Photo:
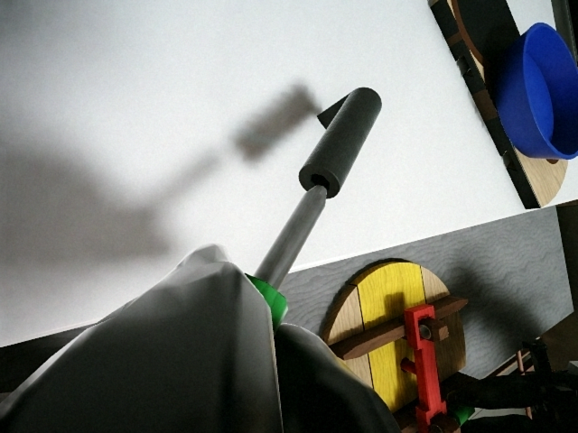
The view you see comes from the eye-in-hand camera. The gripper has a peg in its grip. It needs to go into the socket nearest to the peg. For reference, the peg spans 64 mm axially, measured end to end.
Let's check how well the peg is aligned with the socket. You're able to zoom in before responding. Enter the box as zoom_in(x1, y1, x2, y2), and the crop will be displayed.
zoom_in(230, 100, 400, 270)
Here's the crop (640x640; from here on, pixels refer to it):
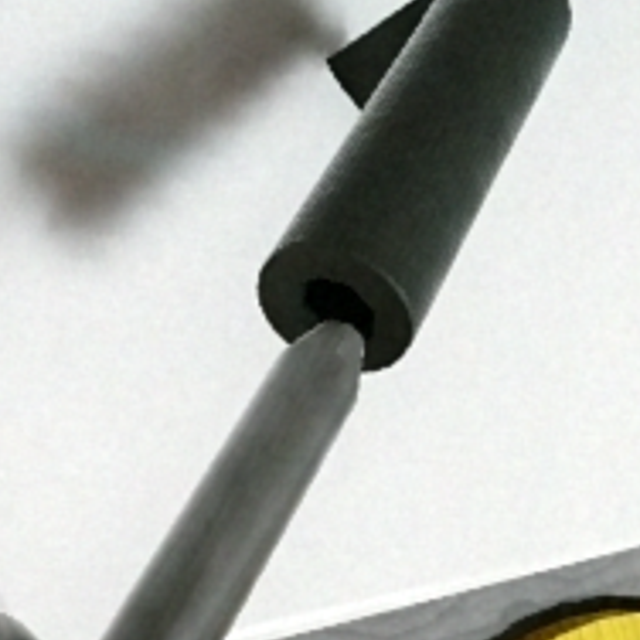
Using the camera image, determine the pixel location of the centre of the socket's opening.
(332, 313)
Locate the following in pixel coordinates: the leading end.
(342, 336)
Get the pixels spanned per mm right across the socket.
10.8
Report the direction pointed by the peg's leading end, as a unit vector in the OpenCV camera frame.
[0.45, -0.71, 0.54]
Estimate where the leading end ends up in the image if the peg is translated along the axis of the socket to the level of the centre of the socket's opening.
(370, 286)
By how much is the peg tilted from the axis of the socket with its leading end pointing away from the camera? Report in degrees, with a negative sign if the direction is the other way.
0
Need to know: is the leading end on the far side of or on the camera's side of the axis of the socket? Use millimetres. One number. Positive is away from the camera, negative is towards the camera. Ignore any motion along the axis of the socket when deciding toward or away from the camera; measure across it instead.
-6
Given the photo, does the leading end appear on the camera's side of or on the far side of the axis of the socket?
camera's side
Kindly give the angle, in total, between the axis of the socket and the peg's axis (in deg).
1°
